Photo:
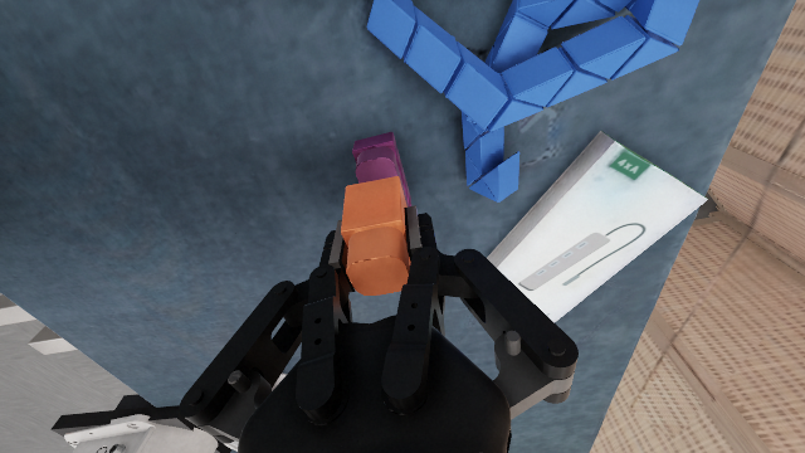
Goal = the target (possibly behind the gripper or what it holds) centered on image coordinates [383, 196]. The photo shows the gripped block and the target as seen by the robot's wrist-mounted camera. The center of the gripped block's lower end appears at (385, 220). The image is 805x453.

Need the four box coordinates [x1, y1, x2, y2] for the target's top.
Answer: [351, 154, 412, 231]

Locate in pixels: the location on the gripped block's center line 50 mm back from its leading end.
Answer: (387, 286)

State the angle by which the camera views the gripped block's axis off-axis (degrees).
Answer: 43 deg

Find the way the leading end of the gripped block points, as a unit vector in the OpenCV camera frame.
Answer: [-0.06, -0.69, 0.72]

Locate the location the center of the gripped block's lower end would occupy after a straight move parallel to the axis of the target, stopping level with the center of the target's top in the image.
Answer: (386, 189)

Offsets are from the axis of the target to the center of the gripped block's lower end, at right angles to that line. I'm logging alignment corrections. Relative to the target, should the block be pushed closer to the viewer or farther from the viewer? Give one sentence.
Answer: It should be pushed farther from the viewer.

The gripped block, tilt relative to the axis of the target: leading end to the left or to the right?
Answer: left

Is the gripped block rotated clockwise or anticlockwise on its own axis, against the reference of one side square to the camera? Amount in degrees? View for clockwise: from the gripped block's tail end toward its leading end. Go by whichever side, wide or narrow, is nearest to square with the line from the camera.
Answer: anticlockwise, 13 deg

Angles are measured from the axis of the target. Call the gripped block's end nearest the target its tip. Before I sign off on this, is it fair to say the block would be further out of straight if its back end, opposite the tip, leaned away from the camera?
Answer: Yes

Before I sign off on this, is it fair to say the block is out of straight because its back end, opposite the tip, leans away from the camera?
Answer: Yes

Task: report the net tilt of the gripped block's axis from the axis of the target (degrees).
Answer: 7 deg
